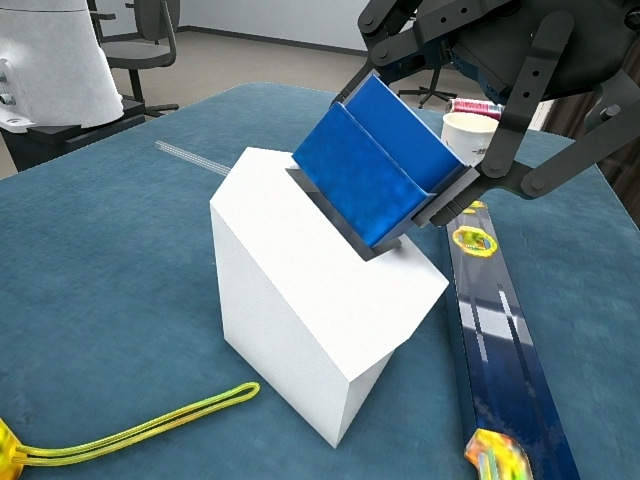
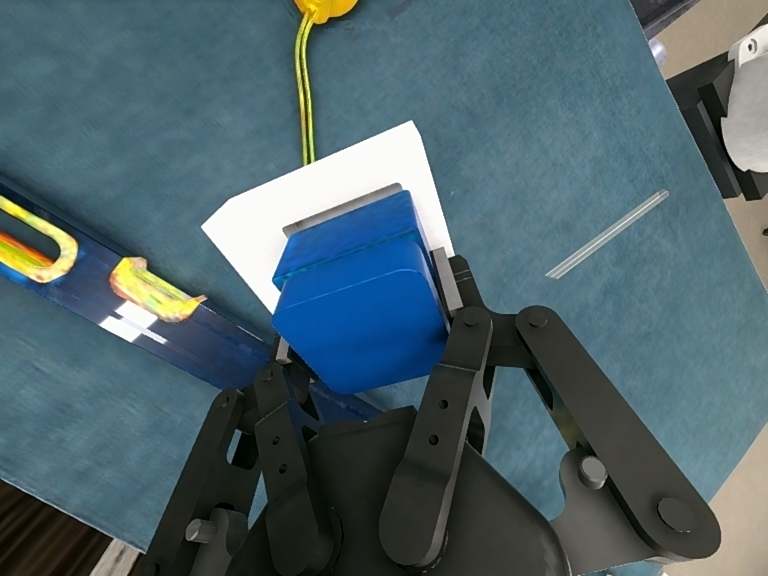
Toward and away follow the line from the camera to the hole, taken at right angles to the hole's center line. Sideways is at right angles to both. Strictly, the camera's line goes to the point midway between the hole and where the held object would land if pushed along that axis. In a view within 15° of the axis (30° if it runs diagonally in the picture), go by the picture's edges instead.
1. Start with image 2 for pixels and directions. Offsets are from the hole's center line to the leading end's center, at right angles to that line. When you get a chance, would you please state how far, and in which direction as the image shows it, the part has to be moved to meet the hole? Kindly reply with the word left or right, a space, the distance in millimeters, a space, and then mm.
left 4.3 mm
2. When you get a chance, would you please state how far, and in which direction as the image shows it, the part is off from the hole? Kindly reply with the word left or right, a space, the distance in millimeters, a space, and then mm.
right 4.3 mm
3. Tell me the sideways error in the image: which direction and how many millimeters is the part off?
Right, 4.3 mm
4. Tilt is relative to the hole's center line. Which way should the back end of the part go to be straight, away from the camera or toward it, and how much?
Toward the camera, 3 degrees.
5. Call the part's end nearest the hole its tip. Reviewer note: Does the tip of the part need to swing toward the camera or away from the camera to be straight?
The tip needs to swing 3° away from the camera.
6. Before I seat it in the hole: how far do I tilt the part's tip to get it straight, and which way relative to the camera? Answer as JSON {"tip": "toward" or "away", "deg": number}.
{"tip": "away", "deg": 3}
